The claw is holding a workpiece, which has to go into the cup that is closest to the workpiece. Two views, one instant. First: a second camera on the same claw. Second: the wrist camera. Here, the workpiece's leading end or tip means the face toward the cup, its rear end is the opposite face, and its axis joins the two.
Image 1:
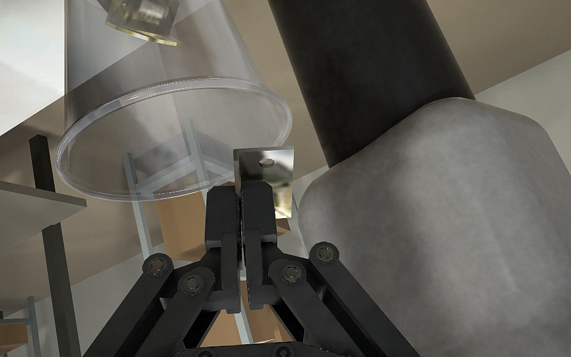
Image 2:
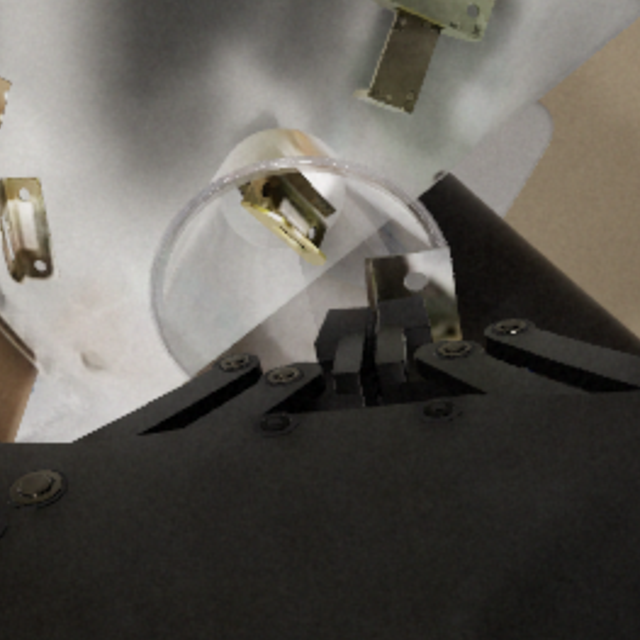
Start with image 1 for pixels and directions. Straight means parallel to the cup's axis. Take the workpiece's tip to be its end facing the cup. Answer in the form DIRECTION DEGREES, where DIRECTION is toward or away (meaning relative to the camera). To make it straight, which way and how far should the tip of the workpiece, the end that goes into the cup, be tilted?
toward 11
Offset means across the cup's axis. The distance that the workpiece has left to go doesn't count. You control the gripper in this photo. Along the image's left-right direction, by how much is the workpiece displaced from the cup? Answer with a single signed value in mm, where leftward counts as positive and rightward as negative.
-22 mm
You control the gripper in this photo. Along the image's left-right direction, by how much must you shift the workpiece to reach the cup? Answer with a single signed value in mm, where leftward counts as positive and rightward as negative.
+22 mm
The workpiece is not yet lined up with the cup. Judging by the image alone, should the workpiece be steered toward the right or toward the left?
Toward the left
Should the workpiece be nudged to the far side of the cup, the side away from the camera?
No
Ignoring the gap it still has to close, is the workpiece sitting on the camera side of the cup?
No
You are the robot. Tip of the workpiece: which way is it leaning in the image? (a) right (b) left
a
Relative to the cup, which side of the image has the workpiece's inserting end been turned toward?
Right
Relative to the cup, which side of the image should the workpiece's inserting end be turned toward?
Left
